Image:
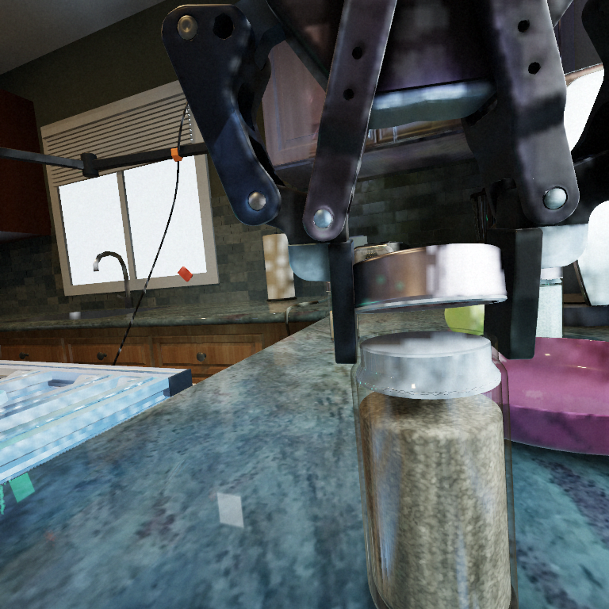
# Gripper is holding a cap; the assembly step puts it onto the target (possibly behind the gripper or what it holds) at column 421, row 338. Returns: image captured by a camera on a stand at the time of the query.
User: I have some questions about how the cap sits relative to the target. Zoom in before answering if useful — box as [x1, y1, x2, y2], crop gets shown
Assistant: [320, 130, 600, 410]
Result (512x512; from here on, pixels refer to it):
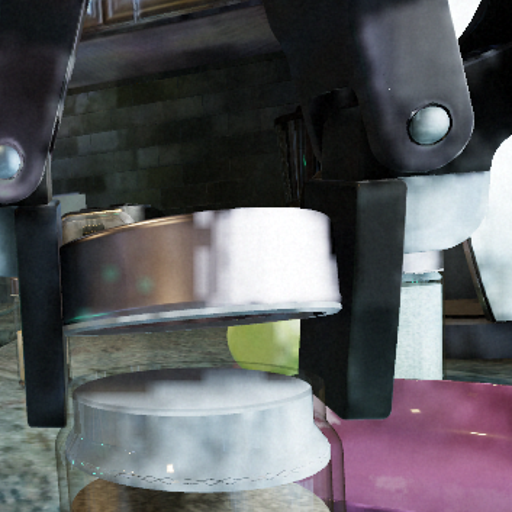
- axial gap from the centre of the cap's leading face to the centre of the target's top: 9 mm
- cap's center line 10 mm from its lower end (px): [185, 267]
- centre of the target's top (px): [184, 380]
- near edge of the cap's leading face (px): [190, 318]
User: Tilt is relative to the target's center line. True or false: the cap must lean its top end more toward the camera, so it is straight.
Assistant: True
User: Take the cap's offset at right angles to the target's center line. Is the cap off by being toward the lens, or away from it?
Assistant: Away from the lens, 5 mm.
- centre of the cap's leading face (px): [191, 325]
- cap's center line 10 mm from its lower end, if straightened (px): [187, 266]
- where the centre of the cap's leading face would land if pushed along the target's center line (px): [193, 374]
